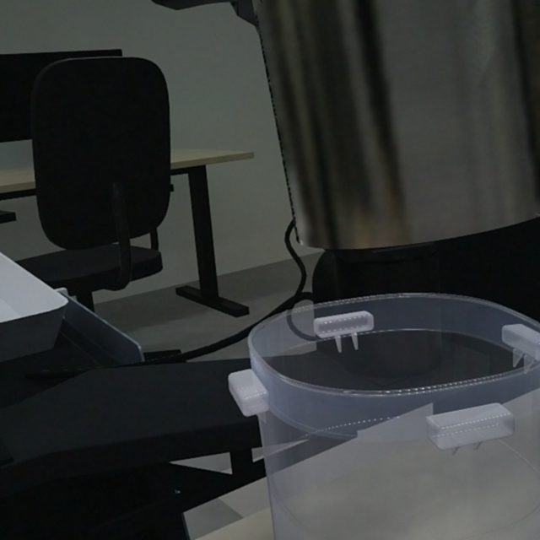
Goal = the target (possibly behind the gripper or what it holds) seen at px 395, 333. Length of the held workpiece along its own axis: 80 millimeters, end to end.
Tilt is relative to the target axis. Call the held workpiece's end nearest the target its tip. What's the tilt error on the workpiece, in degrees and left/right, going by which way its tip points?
6° right

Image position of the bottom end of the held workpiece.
[428, 215]

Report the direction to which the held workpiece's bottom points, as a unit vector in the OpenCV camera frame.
[0.19, 0.96, 0.20]

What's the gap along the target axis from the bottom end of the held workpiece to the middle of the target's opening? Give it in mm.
32 mm

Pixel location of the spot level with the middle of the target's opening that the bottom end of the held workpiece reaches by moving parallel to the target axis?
[432, 332]

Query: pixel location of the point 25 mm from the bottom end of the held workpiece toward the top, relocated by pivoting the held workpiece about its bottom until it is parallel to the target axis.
[425, 117]
